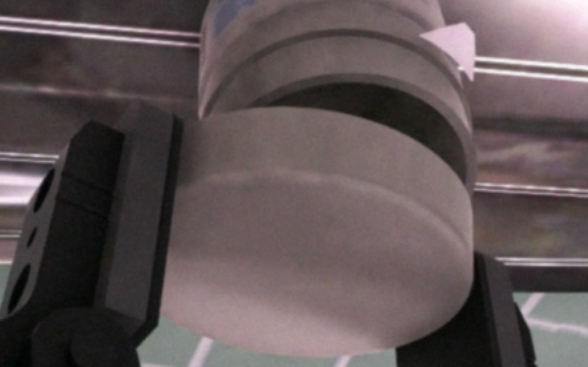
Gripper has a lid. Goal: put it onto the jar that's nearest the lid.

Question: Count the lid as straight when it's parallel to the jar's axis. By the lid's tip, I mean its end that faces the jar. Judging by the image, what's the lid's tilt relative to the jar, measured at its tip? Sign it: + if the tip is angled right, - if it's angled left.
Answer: 9°
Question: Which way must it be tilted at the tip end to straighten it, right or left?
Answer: left
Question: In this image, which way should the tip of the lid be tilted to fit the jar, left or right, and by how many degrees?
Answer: Left, 9 degrees
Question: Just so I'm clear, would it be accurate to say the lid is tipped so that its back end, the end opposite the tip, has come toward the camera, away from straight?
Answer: No
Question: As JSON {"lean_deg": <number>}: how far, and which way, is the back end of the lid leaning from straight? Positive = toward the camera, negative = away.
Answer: {"lean_deg": -11}
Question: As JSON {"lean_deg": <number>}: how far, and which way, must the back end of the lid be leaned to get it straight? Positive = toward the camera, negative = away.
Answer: {"lean_deg": 11}
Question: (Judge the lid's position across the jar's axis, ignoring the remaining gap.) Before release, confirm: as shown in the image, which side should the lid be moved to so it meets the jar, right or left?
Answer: Right
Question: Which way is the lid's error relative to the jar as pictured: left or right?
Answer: Left
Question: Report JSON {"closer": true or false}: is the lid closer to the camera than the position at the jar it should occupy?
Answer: {"closer": true}
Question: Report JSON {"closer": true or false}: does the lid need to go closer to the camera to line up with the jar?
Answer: {"closer": false}
